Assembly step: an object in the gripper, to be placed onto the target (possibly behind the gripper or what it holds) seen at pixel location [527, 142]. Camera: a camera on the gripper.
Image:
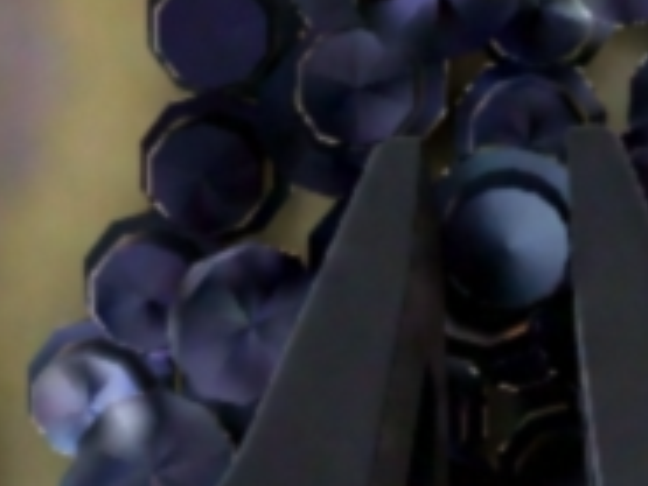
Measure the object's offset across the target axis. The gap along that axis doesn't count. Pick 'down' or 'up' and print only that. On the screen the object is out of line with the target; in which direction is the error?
down
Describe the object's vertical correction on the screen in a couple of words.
Move it up
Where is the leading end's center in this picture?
[508, 225]
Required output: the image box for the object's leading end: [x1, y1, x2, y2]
[423, 144, 593, 304]
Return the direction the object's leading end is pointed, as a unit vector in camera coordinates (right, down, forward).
[-0.05, -0.22, 0.97]
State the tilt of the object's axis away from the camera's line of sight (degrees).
19
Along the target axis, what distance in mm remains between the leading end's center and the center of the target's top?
Hard to tell when looking along the axis: about 0 to 11 mm. A look from the side would help.
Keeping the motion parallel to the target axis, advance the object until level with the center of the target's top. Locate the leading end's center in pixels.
[516, 199]
